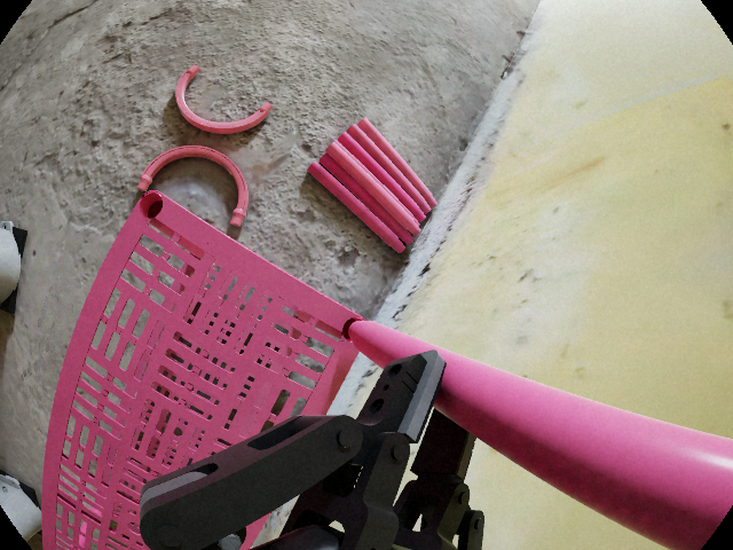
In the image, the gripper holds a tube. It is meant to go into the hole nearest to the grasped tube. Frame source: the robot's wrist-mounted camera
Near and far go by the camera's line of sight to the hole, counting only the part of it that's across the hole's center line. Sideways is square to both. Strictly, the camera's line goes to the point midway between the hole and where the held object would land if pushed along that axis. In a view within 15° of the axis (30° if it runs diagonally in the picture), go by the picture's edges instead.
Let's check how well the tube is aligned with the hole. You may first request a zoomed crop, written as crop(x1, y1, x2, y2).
crop(290, 260, 410, 380)
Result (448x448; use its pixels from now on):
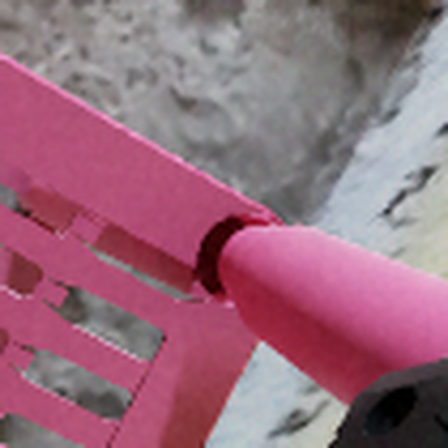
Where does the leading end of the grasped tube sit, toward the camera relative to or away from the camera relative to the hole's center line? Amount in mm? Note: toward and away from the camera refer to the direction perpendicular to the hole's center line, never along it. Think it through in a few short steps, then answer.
Leading end at [258, 266], hole at [242, 260]
Gap along the axis ≈ 9.1 mm
Pushed straight in, it lands at [244, 261]
Its miss has a component of 2.4 px away from the camera
Scale that way ≈ 4.15 px/mm
Offset = 2.4 / 4.15 = 0.6 mm
Answer: Away, 0.6 mm
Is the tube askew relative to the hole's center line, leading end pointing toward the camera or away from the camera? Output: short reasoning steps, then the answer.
Leading end at [258, 266]
50 mm back along its center line: [339, 313]
If it were straight, that would be at [356, 297]
The difference has a component of 10.9 px toward the camera
At about 5.07 px/mm, that's 10.9 / 5.07 = 2.1 mm
Its rear end leans asin(2.1 / 50) = 2° that way, so its leading end points away from the camera
Answer: Away
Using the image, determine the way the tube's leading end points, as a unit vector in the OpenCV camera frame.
[-0.31, 0.01, 0.95]
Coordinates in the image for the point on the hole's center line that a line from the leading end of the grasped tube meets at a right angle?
[255, 265]
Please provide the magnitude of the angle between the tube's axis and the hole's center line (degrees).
5°
